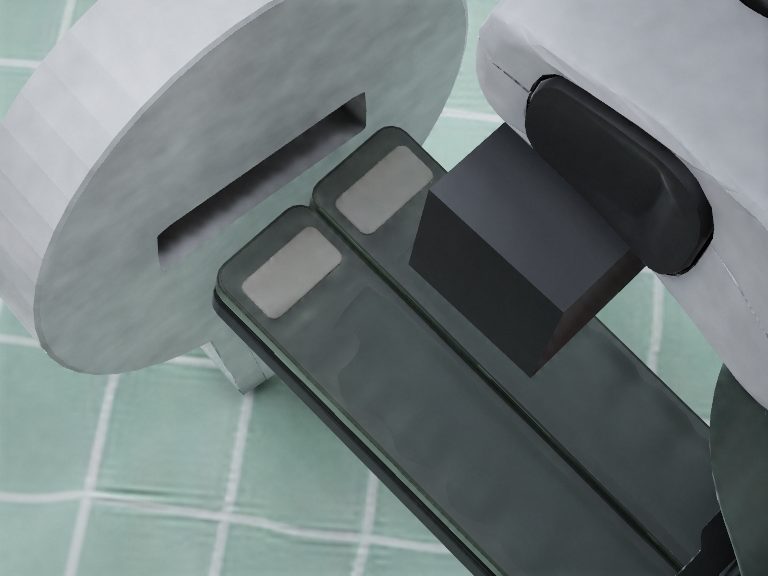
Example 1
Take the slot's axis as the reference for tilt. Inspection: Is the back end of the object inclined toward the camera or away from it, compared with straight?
The back end is inclined 12° away from the camera.
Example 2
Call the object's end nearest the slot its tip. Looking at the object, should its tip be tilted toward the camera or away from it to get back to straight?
away
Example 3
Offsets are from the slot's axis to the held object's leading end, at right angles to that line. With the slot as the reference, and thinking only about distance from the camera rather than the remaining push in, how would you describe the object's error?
Further from the camera than the target
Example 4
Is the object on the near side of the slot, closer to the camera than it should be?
No
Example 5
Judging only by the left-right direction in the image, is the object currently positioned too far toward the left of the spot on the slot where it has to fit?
No
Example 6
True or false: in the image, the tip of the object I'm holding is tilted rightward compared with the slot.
False
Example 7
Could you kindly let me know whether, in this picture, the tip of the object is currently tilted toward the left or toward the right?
The tip is tilted toward the left.
